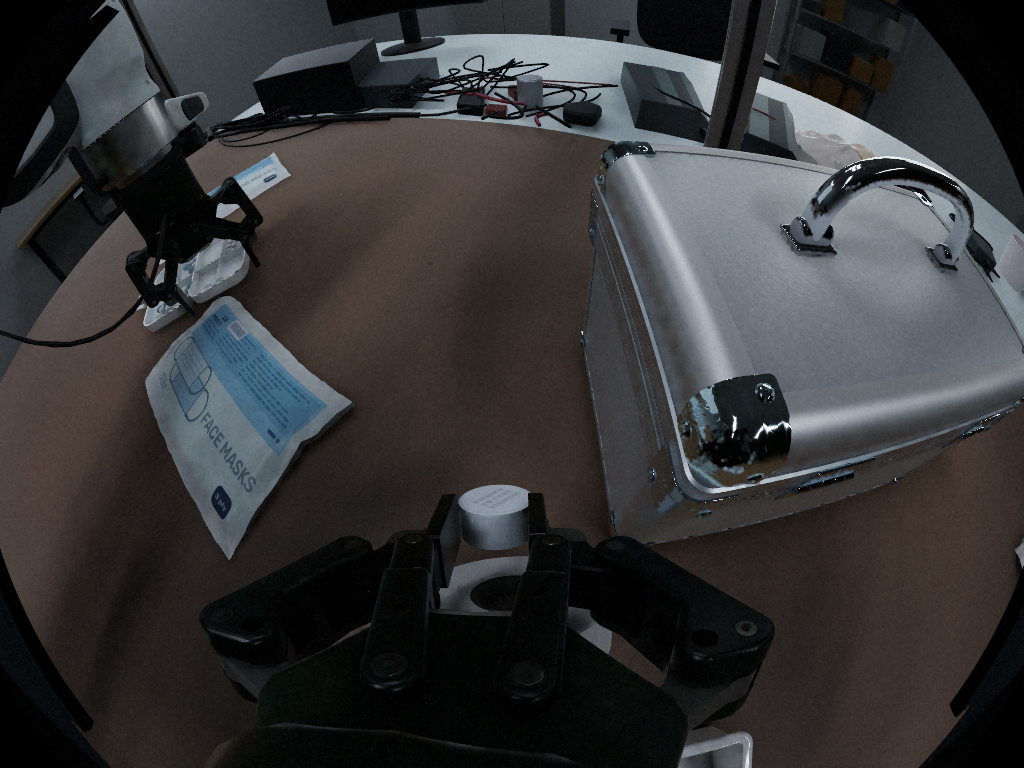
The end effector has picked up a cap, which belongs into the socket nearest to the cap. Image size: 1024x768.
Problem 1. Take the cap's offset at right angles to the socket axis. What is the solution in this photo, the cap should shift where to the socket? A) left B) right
B
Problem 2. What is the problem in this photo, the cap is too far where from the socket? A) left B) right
A
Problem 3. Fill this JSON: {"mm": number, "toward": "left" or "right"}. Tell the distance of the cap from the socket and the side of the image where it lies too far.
{"mm": 4.3, "toward": "left"}
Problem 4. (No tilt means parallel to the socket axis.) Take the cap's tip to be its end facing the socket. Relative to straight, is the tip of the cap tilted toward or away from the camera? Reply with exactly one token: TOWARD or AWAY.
AWAY
